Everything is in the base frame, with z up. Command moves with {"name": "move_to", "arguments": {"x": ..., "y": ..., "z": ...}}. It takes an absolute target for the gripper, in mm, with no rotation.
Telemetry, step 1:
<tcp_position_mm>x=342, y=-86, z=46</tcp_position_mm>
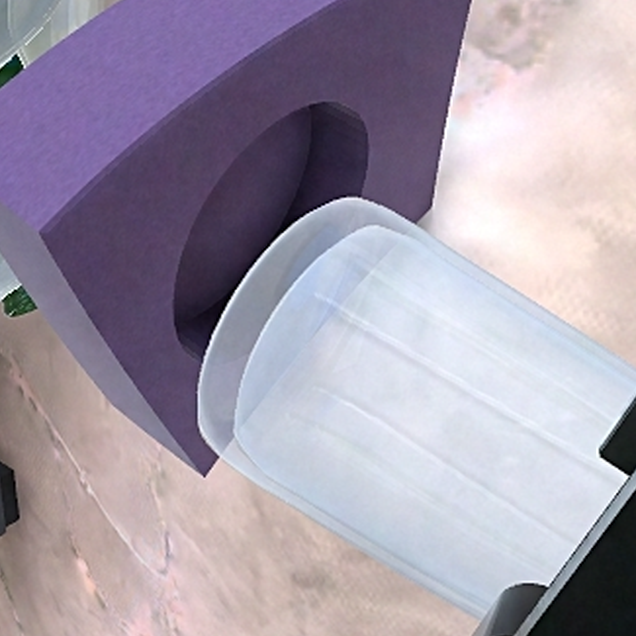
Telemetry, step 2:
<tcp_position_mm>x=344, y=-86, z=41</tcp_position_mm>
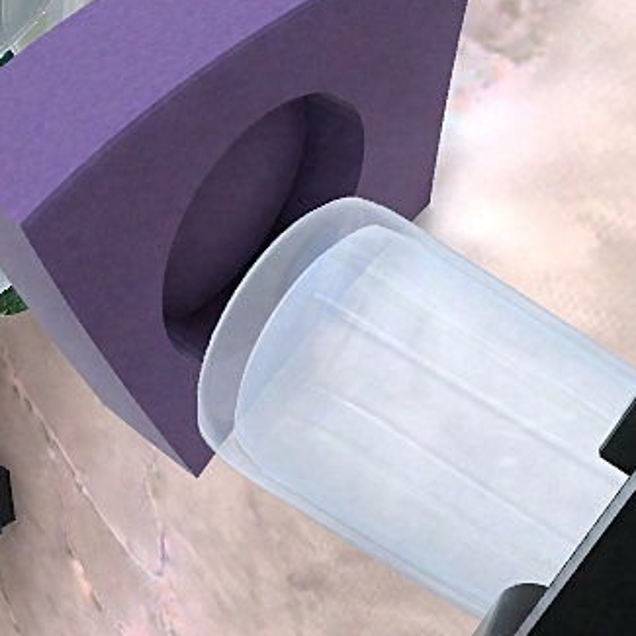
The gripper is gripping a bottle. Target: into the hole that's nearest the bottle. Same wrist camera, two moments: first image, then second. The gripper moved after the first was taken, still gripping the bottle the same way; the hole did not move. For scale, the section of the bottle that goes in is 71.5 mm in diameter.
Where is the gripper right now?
x=344, y=-86, z=41

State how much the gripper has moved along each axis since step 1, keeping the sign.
x=2, y=0, z=-5
